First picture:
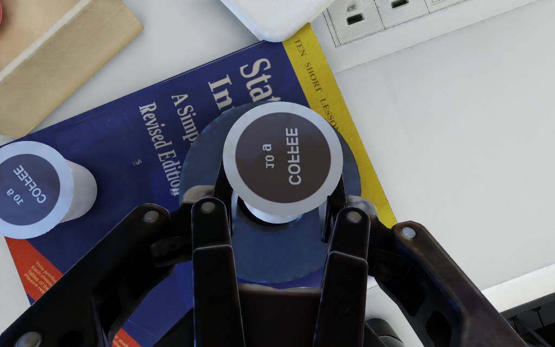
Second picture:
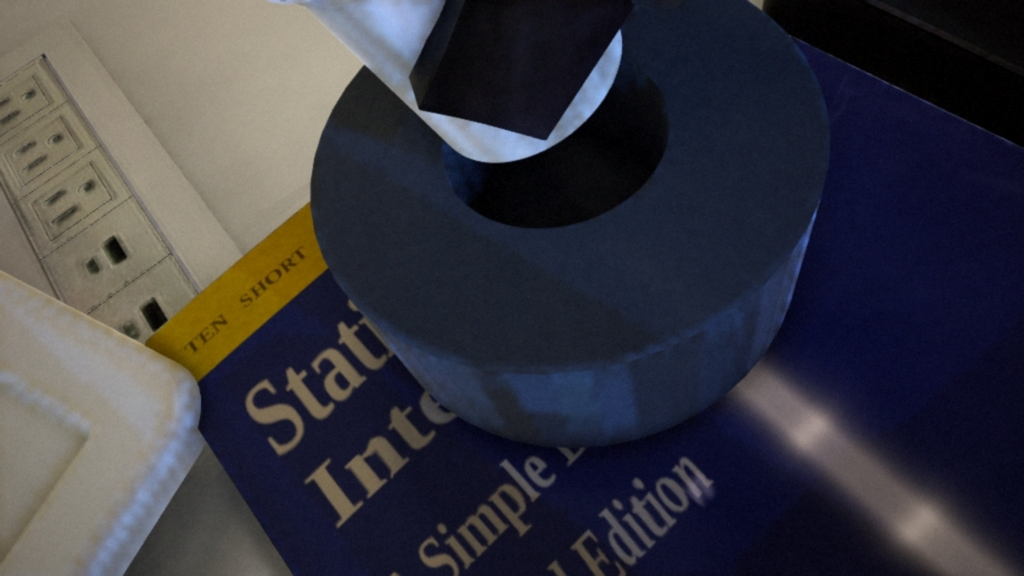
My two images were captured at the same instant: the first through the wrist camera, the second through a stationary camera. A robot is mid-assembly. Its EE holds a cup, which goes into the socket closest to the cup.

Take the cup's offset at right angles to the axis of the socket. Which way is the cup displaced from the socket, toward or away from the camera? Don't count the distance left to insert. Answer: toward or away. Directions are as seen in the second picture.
away

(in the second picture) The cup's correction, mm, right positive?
2.4 mm

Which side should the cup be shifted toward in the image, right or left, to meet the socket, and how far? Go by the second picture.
Right, 2.4 mm

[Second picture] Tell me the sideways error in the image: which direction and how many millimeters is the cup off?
Left, 2.4 mm

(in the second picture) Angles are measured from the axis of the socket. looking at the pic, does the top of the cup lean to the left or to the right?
left

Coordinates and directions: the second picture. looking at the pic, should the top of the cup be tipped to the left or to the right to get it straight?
right

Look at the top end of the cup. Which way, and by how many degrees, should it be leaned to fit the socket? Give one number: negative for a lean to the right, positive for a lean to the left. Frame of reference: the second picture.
-16°
